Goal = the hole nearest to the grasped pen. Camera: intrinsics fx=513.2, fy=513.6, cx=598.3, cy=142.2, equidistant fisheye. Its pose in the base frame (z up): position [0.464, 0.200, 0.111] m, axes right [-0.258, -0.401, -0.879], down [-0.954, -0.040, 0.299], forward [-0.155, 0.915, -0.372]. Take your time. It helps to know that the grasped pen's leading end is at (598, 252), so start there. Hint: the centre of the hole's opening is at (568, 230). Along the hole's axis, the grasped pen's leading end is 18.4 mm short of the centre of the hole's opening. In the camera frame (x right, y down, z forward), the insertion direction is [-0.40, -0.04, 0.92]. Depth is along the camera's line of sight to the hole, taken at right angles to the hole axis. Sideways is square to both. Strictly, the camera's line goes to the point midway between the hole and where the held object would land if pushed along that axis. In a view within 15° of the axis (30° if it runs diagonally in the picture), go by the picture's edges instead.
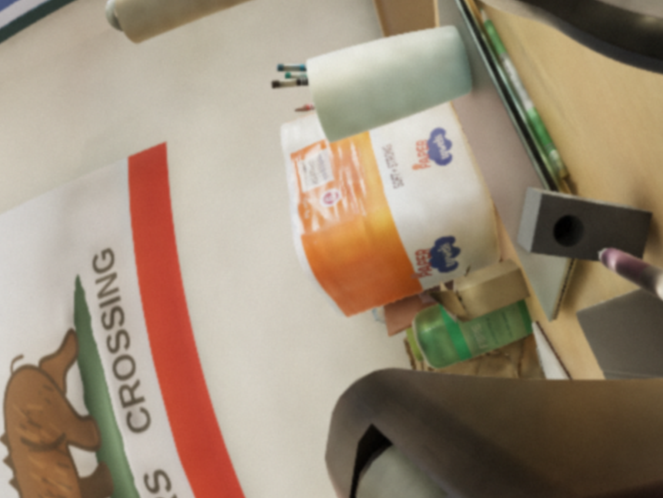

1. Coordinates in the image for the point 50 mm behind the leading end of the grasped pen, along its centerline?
(656, 281)
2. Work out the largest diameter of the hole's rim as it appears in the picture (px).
33 px
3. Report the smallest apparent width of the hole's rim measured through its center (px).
30 px
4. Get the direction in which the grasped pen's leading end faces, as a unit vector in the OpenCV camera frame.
[-0.43, -0.03, 0.90]
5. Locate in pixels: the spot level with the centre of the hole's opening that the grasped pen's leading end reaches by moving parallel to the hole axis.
(583, 243)
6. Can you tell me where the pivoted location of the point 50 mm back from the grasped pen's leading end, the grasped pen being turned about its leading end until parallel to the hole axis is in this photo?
(653, 283)
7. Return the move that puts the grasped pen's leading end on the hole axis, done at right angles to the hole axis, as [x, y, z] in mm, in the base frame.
[8.8, 0.0, 5.4]
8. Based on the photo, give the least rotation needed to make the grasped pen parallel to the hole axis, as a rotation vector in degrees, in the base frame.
[-2, 0, 0]
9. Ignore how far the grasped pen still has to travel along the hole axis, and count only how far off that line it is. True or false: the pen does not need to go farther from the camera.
True
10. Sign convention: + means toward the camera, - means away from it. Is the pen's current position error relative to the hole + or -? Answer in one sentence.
The error is -.
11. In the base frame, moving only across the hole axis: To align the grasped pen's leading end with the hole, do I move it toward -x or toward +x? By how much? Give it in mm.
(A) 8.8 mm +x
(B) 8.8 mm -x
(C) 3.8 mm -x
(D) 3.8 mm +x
A
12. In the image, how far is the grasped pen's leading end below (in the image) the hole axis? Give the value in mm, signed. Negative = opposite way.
1.7
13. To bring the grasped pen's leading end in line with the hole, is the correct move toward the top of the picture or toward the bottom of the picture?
up
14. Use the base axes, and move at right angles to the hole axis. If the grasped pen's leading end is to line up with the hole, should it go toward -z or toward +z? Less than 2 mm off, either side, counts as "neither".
+z
